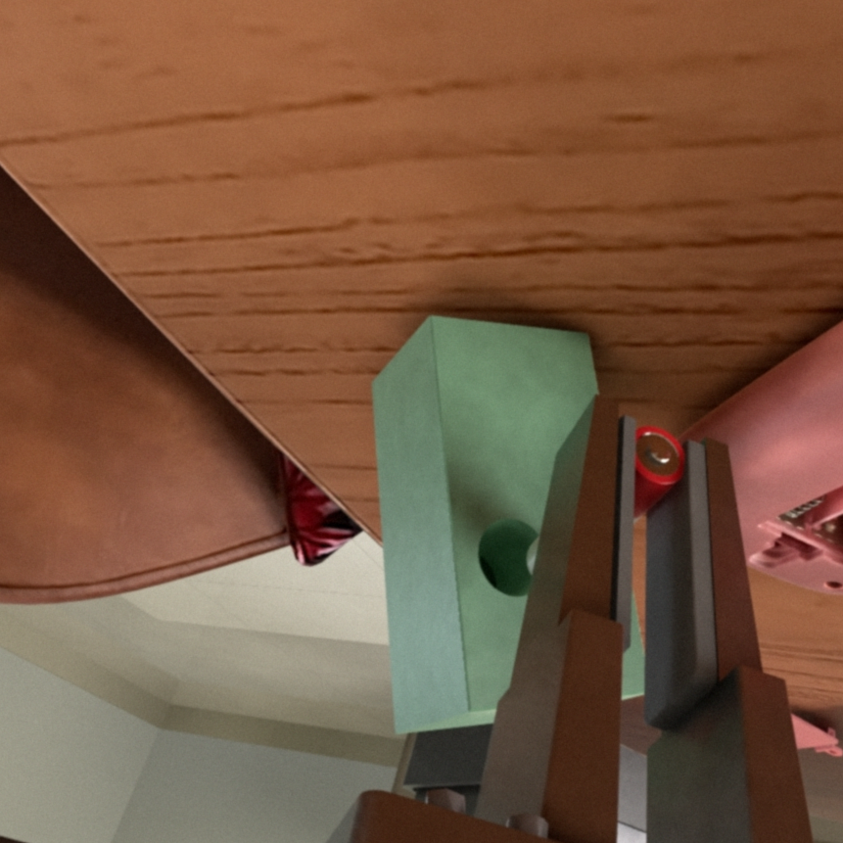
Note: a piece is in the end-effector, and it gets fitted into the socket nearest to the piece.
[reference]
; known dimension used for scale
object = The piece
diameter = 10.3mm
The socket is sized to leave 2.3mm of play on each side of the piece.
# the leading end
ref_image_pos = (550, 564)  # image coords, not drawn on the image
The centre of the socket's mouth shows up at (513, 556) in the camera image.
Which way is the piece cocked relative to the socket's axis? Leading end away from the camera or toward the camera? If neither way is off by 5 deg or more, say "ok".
ok
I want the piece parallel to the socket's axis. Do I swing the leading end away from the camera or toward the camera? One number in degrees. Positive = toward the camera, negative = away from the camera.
1
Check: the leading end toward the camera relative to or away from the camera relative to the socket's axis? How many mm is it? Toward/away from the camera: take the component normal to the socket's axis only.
away, 4 mm
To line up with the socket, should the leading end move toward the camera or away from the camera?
toward
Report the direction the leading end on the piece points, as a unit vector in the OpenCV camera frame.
[-0.37, 0.57, 0.73]
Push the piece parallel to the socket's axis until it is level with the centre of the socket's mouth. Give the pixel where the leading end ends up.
(542, 568)
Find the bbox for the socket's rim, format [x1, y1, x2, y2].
[478, 518, 548, 596]
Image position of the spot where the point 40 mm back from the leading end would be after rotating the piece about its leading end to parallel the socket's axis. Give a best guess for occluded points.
(676, 501)
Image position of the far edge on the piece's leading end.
(571, 553)
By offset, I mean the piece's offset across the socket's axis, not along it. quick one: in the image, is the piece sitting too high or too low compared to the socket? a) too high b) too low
b
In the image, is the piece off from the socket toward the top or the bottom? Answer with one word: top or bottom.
bottom
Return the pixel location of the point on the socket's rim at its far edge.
(543, 541)
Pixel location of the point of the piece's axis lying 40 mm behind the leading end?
(647, 464)
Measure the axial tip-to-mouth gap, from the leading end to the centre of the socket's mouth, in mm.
3 mm
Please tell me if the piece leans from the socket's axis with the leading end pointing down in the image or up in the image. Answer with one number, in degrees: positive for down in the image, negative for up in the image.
10
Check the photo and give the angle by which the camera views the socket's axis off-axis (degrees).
31 deg
